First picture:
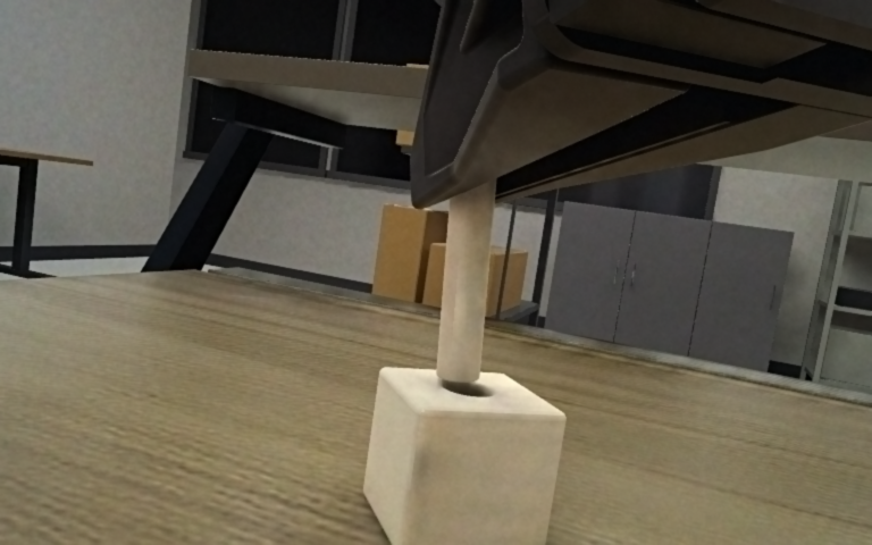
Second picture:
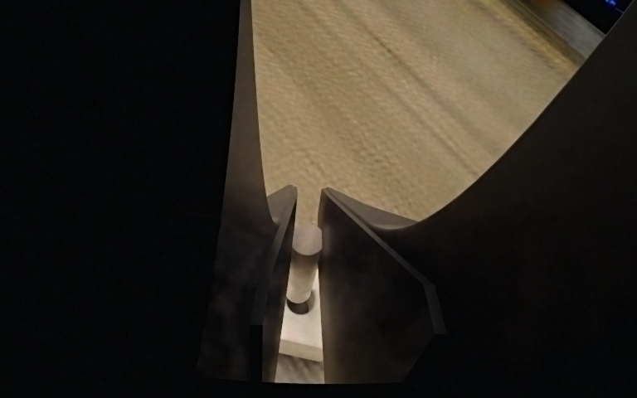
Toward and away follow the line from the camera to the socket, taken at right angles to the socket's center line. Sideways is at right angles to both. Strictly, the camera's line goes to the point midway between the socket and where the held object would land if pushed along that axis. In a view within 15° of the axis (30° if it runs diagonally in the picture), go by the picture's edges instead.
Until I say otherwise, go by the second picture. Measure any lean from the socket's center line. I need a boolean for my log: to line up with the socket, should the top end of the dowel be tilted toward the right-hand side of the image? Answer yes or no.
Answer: yes
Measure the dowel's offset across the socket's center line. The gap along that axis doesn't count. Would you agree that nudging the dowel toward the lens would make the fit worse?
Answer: No
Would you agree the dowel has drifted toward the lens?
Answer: No
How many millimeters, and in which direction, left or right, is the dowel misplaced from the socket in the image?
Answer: 2.2 mm, left
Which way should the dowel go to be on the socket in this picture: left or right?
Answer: right
